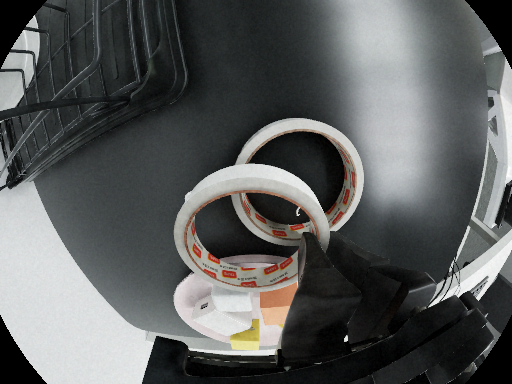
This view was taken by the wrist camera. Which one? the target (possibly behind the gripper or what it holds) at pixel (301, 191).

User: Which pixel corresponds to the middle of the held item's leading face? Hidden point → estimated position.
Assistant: [252, 230]
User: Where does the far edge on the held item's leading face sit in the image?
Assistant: [263, 273]
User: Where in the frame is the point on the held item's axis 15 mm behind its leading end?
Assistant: [251, 246]
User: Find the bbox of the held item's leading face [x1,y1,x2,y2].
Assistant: [183, 164, 321, 273]
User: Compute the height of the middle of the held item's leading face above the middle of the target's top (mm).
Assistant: 9.2
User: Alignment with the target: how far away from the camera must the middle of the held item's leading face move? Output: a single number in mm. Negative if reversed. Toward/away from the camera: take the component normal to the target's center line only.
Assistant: -17.9
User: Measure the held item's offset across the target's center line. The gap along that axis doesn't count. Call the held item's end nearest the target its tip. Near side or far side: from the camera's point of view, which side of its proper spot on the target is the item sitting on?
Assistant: Far side
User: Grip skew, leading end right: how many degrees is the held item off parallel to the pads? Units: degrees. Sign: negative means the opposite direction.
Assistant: -1
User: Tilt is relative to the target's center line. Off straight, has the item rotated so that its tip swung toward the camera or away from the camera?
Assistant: Toward the camera
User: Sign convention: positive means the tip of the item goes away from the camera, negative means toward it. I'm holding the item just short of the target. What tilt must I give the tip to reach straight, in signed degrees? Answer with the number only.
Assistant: 4
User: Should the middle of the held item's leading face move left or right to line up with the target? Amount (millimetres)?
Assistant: 35.5 mm right
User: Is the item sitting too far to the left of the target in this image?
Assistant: Yes
